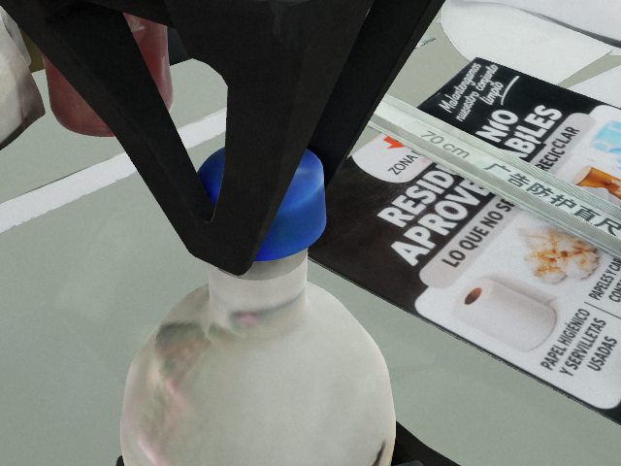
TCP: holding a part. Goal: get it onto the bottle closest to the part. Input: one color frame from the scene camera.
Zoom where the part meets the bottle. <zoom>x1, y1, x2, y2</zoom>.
<zoom>140, 160, 360, 380</zoom>
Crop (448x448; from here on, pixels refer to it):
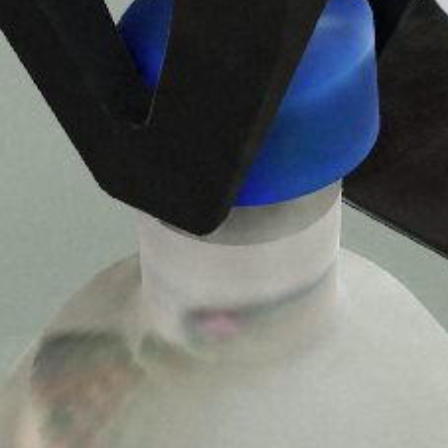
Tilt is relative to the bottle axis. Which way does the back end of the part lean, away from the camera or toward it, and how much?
Away from the camera, 3 degrees.
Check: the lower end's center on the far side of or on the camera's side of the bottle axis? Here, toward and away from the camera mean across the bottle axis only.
camera's side
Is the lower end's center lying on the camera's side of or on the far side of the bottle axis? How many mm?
1.1 mm to the camera's side
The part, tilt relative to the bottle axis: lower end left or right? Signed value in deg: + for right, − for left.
5
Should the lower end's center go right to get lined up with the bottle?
no
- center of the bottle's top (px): (239, 175)
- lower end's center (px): (254, 127)
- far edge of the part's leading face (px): (254, 59)
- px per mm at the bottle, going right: 8.6
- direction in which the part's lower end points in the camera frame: [0.06, 0.80, 0.59]
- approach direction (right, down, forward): [-0.03, 0.78, 0.62]
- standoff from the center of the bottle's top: 7.9 mm
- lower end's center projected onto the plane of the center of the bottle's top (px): (255, 181)
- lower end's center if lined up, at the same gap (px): (238, 122)
